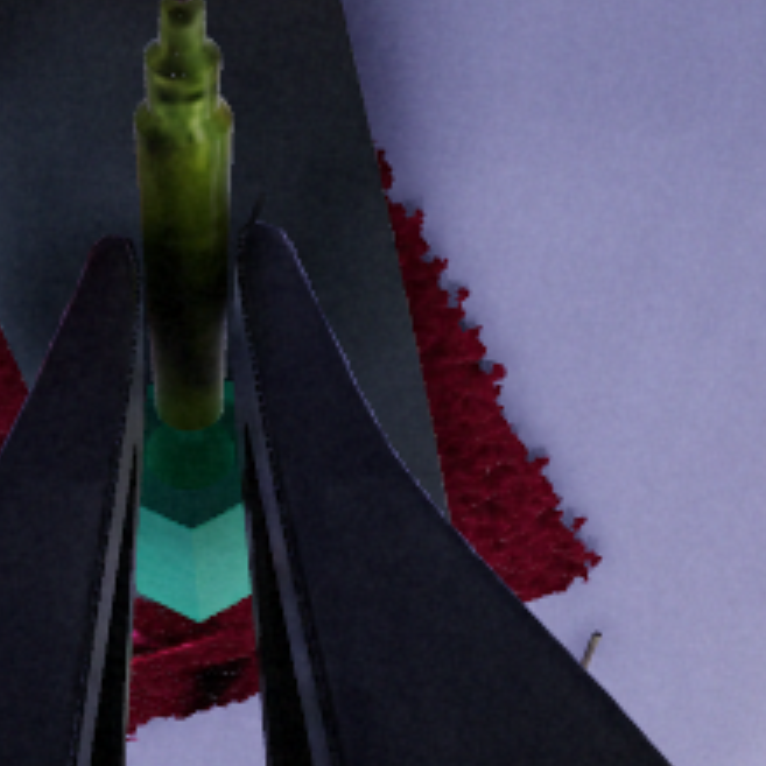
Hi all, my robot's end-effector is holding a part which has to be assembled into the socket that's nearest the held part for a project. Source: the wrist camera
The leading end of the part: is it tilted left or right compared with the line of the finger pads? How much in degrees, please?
right, 1°

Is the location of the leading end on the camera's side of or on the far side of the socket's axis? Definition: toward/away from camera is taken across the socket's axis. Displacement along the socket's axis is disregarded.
far side

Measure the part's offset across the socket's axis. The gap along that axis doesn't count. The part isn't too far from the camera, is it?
Yes, it is.

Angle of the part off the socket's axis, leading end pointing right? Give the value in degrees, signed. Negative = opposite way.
-1

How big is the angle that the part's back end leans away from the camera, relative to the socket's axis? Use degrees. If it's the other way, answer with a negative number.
6
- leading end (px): (189, 406)
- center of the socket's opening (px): (189, 452)
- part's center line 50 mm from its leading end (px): (182, 91)
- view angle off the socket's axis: 24°
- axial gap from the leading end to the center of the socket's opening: 2.3 mm
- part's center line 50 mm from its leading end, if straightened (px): (173, 134)
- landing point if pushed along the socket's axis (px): (190, 414)
